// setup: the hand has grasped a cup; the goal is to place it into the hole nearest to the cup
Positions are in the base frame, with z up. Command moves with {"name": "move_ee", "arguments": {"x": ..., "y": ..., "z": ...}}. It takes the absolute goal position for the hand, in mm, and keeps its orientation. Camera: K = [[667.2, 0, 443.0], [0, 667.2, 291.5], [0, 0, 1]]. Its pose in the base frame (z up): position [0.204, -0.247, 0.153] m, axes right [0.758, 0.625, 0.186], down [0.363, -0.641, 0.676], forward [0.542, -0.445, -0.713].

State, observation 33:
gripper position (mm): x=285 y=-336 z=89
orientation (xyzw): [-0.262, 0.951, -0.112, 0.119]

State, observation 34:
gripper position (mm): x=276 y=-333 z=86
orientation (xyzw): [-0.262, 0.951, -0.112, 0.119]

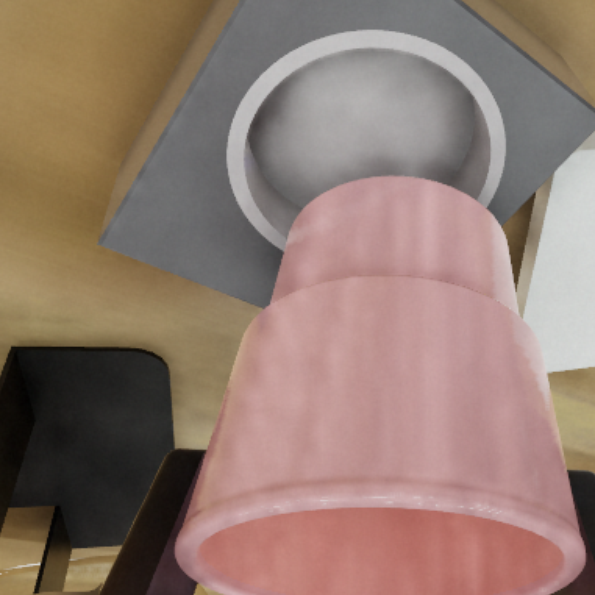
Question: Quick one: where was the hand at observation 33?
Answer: x=285 y=-336 z=89
